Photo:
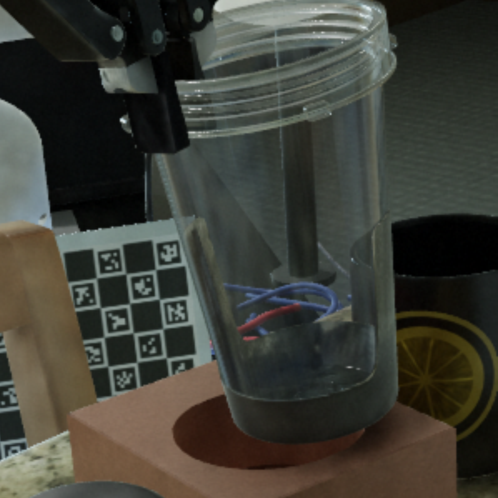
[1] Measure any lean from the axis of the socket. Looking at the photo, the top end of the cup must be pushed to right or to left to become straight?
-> right
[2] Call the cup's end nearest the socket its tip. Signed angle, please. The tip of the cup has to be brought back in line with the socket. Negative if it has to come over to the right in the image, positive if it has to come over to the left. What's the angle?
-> 6°
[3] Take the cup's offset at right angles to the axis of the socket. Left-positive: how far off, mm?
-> -20.1 mm
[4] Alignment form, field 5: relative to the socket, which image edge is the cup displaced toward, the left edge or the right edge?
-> Right edge
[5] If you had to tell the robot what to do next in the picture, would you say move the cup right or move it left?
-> I'd say move it left.
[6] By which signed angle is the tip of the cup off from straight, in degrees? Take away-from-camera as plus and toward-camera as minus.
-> +2°
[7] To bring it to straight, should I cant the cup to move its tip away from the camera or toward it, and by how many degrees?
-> Tip toward the camera, 2°
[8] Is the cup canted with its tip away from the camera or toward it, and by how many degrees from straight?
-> Tip away from the camera, 2°
